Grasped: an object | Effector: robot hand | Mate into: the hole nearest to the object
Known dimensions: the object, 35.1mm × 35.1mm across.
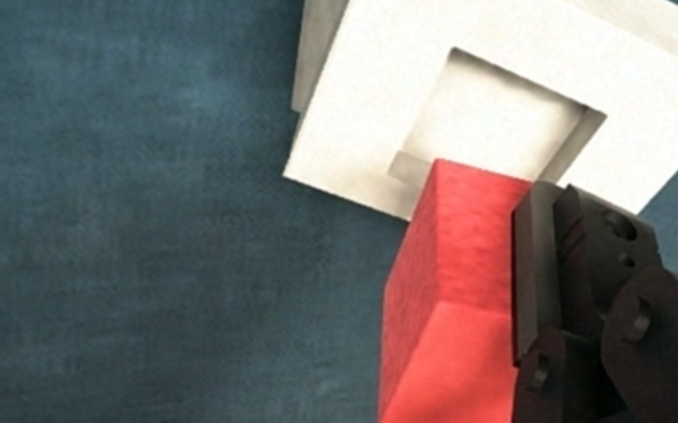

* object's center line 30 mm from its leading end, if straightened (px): (493, 373)

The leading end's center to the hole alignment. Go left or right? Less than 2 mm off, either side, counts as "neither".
neither

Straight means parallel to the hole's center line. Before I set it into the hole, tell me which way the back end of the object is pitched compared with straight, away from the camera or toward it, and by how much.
Toward the camera by 2°

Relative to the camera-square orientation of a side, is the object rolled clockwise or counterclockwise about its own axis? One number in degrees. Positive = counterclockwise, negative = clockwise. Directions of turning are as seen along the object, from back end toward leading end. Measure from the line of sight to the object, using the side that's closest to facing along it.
-25
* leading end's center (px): (493, 247)

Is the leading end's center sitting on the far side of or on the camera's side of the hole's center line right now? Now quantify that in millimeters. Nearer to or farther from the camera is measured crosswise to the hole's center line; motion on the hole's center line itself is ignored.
camera's side, 0.3 mm
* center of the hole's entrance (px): (492, 146)

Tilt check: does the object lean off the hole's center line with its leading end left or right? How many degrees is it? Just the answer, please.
left, 4°

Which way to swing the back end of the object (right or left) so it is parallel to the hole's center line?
left
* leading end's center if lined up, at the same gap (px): (492, 248)

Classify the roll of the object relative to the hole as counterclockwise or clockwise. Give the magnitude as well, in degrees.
counterclockwise, 7°

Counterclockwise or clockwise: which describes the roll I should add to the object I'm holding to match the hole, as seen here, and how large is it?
Clockwise, 7°.
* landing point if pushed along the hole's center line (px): (492, 145)
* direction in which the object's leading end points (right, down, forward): [-0.03, -0.72, 0.69]
